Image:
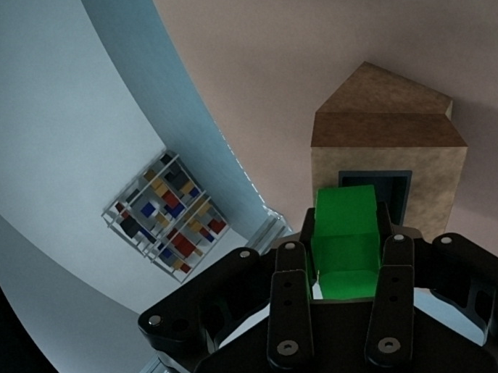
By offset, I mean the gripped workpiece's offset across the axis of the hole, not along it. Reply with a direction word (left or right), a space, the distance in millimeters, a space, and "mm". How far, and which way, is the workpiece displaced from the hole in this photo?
left 13.3 mm
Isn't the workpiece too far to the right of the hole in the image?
No
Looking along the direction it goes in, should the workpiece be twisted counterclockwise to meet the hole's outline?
No.
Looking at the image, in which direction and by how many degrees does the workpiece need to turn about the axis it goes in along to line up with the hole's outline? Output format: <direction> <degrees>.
clockwise 6.4
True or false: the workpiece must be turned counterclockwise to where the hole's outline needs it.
False
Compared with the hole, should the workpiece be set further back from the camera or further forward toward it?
Further forward
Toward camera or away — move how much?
1.6 mm toward the camera.
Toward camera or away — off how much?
1.6 mm away from the camera.
